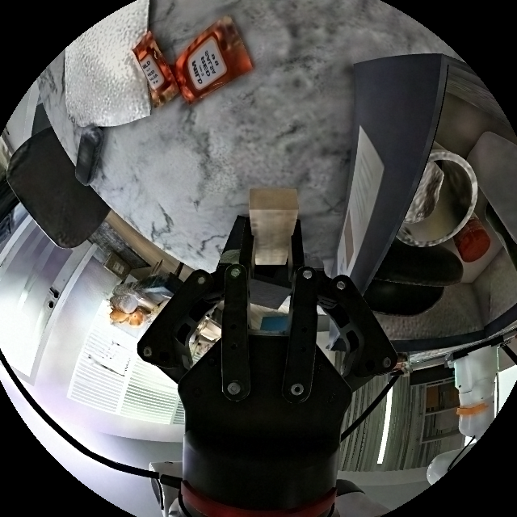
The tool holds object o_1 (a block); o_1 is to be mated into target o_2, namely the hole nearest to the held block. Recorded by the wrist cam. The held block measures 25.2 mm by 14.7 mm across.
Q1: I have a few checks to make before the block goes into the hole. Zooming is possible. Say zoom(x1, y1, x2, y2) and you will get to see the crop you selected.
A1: zoom(200, 150, 370, 320)
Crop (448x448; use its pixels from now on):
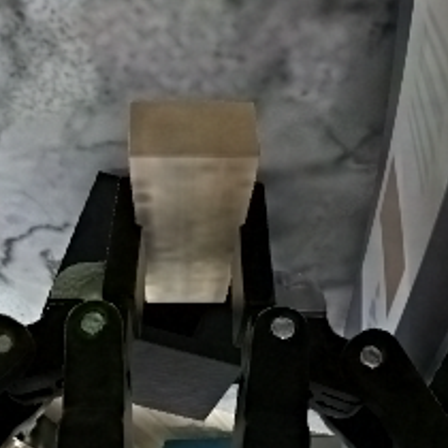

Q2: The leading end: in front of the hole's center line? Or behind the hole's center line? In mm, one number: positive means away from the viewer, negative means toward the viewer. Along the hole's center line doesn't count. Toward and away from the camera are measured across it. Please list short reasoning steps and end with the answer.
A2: Leading end at [185, 281], hole at [169, 310]
Gap along the axis ≈ 27.7 mm
Pushed straight in, it lands at [167, 325]
Its miss has a component of 13.9 px toward the viewer
Scale that way ≈ 2.25 px/mm
Offset = 13.9 / 2.25 = 6.2 mm
Answer: -6.2

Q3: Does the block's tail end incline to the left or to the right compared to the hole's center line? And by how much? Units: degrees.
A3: left, 7 deg

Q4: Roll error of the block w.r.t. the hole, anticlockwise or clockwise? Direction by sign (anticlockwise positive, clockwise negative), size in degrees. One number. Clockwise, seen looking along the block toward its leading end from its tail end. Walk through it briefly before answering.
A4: Across its leading end, its midline runs from [146, 281] to [224, 281]
Matched to the hole, that would run from [147, 274] to [223, 288]
So it's rolled about 11° anticlockwise
Answer: 11

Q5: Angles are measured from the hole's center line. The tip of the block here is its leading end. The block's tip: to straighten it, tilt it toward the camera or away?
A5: Toward, by 16°.

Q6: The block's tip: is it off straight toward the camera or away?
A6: Away, by 16°.

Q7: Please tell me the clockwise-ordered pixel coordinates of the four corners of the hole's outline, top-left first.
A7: [137, 282], [208, 302], [202, 340], [127, 320]

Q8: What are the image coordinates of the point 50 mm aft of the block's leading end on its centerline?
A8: [190, 196]

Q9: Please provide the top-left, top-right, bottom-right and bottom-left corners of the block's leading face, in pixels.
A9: [146, 261], [223, 261], [225, 302], [145, 302]

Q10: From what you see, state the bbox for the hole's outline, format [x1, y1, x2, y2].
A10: [127, 282, 208, 340]

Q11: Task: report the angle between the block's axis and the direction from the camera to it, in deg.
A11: 24 deg

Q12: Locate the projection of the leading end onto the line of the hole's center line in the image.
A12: [186, 266]

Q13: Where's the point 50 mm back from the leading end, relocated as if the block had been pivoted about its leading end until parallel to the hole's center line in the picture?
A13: [230, 166]
